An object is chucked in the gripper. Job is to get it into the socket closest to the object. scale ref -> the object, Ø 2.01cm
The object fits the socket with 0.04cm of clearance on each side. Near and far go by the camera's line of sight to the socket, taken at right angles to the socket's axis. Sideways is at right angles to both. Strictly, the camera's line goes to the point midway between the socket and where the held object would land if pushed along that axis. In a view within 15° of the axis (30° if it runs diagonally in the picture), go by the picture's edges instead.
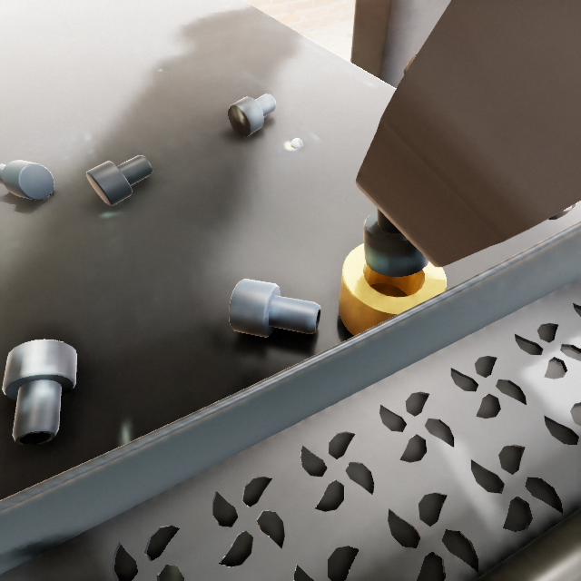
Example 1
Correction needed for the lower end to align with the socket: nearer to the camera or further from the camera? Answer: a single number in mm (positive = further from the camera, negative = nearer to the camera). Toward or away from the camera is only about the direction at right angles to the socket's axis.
1.9

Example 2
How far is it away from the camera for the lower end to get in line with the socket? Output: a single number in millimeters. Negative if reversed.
1.9

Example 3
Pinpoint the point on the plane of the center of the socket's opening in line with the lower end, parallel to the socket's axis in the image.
(391, 276)

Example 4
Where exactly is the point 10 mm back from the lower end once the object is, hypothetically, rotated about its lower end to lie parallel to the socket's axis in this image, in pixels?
(403, 234)

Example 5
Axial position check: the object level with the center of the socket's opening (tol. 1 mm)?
no

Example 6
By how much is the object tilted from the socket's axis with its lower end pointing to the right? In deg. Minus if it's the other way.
10.8

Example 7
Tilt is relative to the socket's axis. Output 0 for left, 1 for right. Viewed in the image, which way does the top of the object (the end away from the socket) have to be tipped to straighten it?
1

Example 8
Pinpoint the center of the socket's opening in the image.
(393, 273)

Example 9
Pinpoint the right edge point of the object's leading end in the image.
(430, 261)

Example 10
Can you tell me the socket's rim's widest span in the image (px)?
62 px

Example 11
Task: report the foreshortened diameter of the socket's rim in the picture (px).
44 px

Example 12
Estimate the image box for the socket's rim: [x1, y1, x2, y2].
[363, 251, 424, 297]

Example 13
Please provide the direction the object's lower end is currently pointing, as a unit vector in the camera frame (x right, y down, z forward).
[0.19, 0.70, 0.69]

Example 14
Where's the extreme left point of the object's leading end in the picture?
(365, 254)

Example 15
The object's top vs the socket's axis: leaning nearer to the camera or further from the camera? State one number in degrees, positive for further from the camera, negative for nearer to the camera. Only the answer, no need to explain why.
3.4

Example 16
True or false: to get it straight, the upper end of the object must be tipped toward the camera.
True

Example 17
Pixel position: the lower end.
(396, 257)
